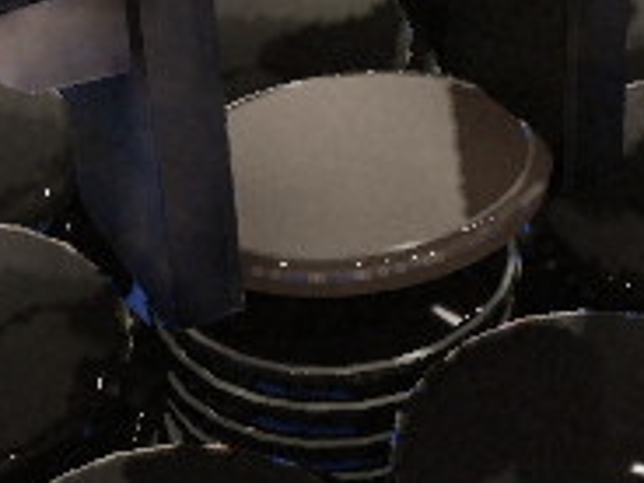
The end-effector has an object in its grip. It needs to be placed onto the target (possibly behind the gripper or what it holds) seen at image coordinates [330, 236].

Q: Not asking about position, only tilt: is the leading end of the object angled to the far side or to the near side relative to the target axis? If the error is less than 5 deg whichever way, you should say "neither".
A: Near side

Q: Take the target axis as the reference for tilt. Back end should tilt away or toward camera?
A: toward

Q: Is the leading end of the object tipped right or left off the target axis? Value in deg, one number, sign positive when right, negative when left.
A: 4.2

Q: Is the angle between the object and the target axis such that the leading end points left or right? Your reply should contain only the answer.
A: Right

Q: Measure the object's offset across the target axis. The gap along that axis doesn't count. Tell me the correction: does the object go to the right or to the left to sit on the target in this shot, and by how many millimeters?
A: To the left, 2 millimeters

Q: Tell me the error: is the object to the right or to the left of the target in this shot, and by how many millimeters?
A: To the right, 2 millimeters

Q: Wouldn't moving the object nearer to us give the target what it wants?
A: No

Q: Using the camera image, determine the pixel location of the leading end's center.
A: [351, 190]

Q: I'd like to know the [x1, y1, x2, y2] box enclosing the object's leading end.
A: [156, 95, 549, 298]

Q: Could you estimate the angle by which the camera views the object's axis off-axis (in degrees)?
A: 59.9 deg

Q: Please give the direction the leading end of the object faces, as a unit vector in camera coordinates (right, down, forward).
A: [0.14, 0.82, 0.56]

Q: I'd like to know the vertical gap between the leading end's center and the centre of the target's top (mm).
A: 10 mm

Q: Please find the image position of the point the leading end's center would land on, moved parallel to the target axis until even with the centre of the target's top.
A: [354, 270]
